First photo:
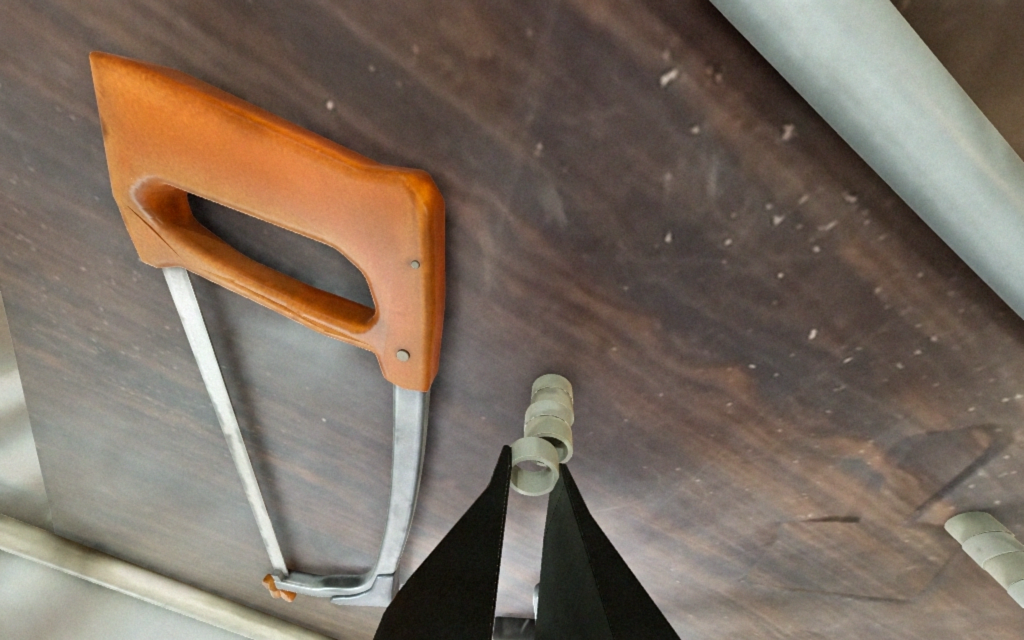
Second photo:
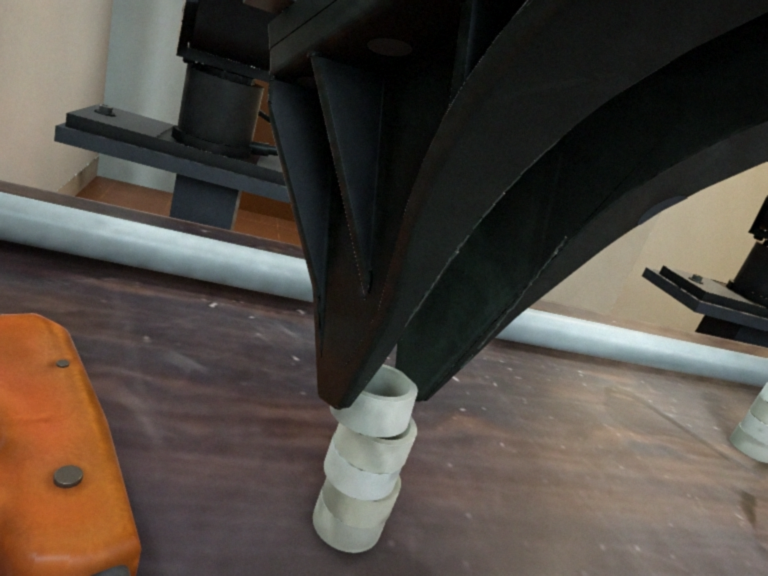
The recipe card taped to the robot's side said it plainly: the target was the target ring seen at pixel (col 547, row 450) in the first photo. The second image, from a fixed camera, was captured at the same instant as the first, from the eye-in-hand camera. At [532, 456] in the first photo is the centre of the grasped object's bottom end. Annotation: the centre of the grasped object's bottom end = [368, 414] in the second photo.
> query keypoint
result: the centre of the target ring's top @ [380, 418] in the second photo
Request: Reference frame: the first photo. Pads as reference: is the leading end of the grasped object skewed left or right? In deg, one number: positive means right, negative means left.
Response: 0

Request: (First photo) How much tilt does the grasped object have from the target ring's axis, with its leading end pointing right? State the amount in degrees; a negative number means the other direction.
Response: -1

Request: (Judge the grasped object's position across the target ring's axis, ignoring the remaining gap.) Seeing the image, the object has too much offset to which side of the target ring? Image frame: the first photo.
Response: The left

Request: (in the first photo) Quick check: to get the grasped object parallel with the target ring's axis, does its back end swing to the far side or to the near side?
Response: far side

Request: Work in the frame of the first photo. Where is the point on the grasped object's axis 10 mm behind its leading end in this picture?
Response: [531, 476]

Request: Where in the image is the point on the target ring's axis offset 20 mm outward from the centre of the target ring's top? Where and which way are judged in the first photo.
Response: [547, 495]

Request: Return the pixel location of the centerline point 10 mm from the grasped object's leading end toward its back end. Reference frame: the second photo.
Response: [377, 380]

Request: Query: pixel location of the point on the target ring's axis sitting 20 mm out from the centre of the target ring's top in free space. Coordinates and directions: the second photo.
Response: [403, 357]

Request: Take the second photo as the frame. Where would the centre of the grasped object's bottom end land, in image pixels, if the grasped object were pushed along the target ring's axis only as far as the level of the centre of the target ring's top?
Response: [365, 424]

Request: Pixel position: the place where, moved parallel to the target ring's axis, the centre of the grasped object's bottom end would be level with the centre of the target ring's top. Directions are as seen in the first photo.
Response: [532, 449]

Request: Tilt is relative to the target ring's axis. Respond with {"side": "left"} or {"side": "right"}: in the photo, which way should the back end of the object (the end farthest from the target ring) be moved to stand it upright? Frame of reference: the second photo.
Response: {"side": "right"}
